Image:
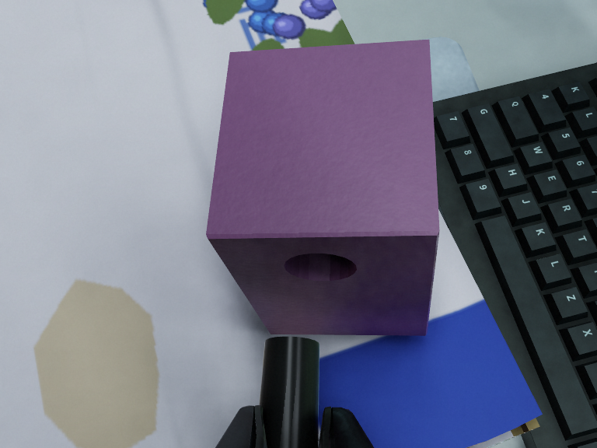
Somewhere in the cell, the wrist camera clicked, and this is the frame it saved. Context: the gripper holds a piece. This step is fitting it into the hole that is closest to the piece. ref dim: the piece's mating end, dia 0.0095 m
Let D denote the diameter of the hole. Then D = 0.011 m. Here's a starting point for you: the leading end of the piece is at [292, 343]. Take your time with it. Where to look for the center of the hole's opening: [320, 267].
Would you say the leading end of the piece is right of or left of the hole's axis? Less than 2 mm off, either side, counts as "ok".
Left
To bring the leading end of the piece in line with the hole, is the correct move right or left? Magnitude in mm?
Right, 3.9 mm
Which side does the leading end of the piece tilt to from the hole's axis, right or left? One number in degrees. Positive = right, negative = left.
0
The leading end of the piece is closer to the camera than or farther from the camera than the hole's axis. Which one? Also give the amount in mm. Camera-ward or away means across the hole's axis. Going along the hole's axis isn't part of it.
Farther, 11.6 mm
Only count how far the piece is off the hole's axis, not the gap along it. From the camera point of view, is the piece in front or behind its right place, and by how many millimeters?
Behind, 11.6 mm
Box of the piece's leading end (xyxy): [264, 336, 319, 349]
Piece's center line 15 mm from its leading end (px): [287, 439]
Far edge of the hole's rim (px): [319, 281]
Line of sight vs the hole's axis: 68 degrees
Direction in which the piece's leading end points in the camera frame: [0.05, -0.91, 0.41]
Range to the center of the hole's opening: 9.5 cm
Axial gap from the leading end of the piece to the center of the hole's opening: 8.8 mm
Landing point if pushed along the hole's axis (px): [295, 292]
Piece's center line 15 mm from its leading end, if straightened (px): [286, 439]
